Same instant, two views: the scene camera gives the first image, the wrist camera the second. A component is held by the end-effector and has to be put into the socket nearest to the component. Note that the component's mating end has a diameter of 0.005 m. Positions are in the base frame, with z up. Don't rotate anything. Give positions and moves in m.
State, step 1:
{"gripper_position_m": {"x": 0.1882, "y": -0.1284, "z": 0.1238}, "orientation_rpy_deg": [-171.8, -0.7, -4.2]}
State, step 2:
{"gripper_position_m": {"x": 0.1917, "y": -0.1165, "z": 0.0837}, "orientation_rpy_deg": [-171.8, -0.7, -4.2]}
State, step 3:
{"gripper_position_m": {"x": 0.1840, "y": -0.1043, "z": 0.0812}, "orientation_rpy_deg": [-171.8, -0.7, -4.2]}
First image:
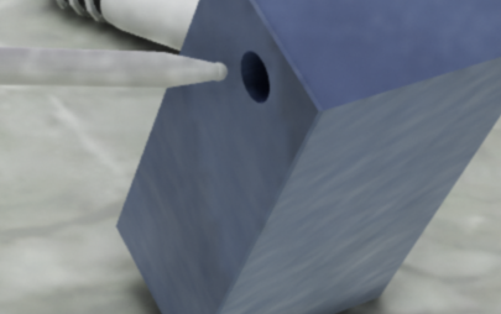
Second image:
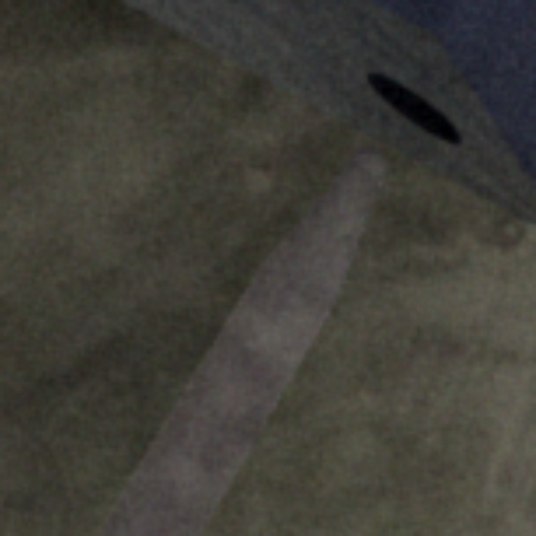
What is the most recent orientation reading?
[-171.8, -0.7, -4.2]
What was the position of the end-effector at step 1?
{"x": 0.1882, "y": -0.1284, "z": 0.1238}
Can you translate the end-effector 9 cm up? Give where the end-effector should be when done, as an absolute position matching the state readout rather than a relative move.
{"x": 0.1840, "y": -0.1043, "z": 0.1712}
